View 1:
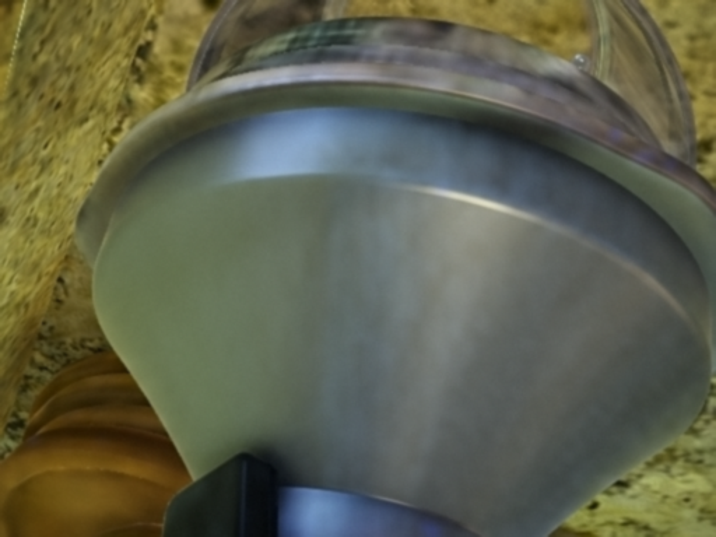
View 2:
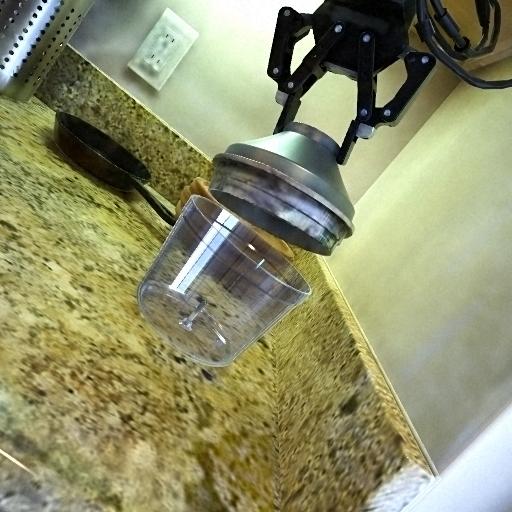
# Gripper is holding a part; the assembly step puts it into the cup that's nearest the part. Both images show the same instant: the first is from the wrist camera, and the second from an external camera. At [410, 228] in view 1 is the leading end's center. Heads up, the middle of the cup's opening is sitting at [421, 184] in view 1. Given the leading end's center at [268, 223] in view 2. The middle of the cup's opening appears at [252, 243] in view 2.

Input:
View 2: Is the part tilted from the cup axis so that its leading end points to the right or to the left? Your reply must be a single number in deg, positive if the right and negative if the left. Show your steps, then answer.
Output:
Leading end at [268, 223]
50 mm back along its center line: [295, 174]
If it were straight, that would be at [305, 178]
The difference has a component of 11.1 px to the left
At about 1.15 px/mm, that's 11.1 / 1.15 = 9.7 mm
Its back end leans asin(9.7 / 50) = 11° that way, so its leading end points to the right
=> 11

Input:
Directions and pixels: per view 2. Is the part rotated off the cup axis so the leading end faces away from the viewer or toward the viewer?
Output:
toward

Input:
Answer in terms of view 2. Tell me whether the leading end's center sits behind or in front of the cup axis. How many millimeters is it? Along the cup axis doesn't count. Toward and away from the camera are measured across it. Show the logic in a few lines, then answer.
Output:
View 2: leading end at [268, 223], cup at [252, 243]
View 1: leading end at [410, 228], cup at [421, 184]
Let g be the gap along the axis, d the offset away from view 2's camera, and s the offset to the right in view 2
s ≈ -0.2 mm
In view 2 it looks 22.1 mm out along the axis: 0.99 g + 0.17 d = 22.1
In view 1 it looks 11.0 mm out along the axis: 0.5 g + 0.8 d - 0.34 s = 11.0
Solving: g = 22.4 mm, d = -0.3 mm
=> 0.3 mm in front
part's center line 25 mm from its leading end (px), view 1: [394, 314]
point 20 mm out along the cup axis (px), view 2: [267, 226]
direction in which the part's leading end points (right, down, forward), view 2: [-0.47, 0.88, -0.07]
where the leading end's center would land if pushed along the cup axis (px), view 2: [252, 243]
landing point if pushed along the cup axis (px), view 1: [422, 183]
